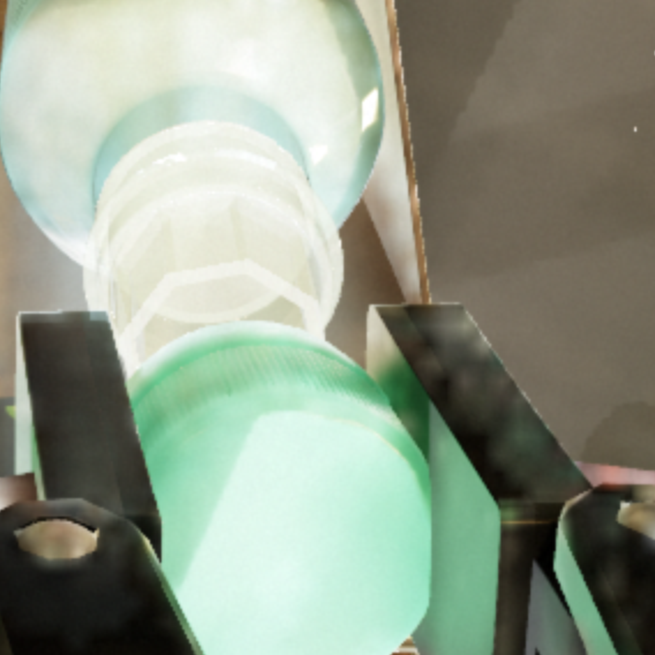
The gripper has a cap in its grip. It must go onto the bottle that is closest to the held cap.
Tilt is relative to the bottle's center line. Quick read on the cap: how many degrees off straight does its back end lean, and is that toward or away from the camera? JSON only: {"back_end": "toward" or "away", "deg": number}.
{"back_end": "toward", "deg": 9}
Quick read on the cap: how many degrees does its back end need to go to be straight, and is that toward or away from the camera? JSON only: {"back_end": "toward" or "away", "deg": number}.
{"back_end": "away", "deg": 9}
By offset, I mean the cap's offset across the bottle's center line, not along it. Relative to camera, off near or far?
Near
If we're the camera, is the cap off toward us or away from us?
toward us
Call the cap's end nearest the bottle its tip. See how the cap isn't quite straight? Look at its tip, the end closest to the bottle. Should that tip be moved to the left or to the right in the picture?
Right
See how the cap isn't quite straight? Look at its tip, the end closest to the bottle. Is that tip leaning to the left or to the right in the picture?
Left
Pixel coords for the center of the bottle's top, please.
(225, 355)
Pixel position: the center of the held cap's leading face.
(244, 460)
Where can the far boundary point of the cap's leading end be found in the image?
(266, 594)
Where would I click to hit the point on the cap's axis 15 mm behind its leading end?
(274, 527)
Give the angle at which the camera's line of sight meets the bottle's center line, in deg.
27°
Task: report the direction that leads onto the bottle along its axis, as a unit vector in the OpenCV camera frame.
[0.07, -0.39, 0.92]
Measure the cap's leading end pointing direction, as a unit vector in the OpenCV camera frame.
[-0.01, -0.23, 0.97]
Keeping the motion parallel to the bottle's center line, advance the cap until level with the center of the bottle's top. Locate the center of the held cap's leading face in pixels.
(225, 337)
